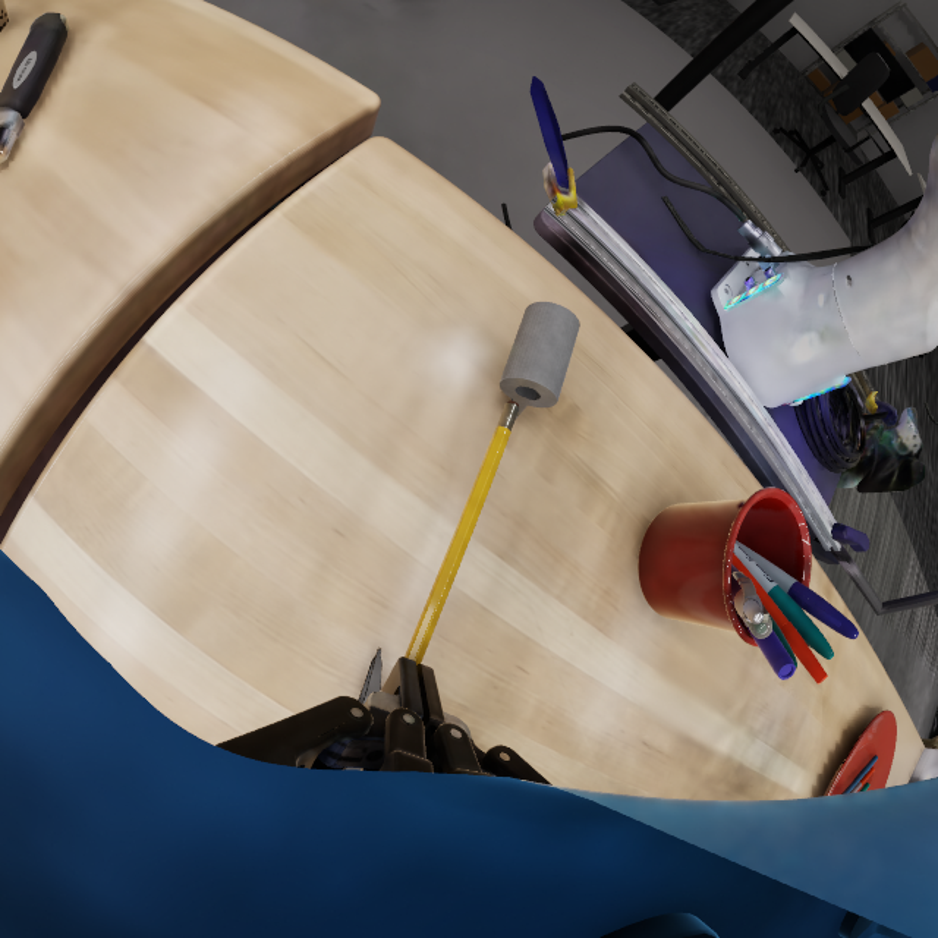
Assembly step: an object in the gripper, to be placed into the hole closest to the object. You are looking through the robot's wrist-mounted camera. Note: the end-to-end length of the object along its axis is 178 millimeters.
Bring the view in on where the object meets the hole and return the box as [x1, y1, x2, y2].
[420, 370, 570, 520]
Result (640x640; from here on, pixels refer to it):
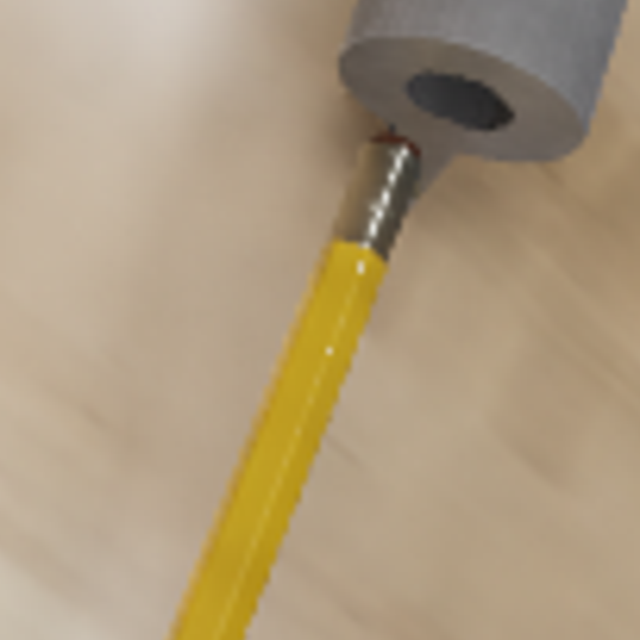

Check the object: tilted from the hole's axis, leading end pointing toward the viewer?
No

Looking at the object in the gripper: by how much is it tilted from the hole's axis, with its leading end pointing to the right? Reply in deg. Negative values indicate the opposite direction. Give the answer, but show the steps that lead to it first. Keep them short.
Leading end at (397, 145)
50 mm back along its center line: (240, 546)
If it were straight, that would be at (253, 559)
The difference has a component of 15.4 px to the left
At about 9.59 px/mm, that's 15.4 / 9.59 = 1.6 mm
Its back end leans asin(1.6 / 50) = 2° that way, so its leading end points to the right
So: +2

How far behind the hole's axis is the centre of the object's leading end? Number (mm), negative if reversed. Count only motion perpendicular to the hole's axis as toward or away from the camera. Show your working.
Leading end at (397, 145), hole at (460, 102)
Gap along the axis ≈ 7.0 mm
Pushed straight in, it lands at (416, 91)
Its miss has a component of 4.2 px away from the viewer
Scale that way ≈ 3.57 px/mm
Offset = 4.2 / 3.57 = 1.2 mm
So: +1.2

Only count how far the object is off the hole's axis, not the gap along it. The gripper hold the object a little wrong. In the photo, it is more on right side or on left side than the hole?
Left side

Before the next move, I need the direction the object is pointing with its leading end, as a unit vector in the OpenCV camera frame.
[0.36, -0.88, 0.31]

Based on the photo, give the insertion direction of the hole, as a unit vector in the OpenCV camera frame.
[0.33, -0.92, 0.23]

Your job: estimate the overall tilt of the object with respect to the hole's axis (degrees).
5
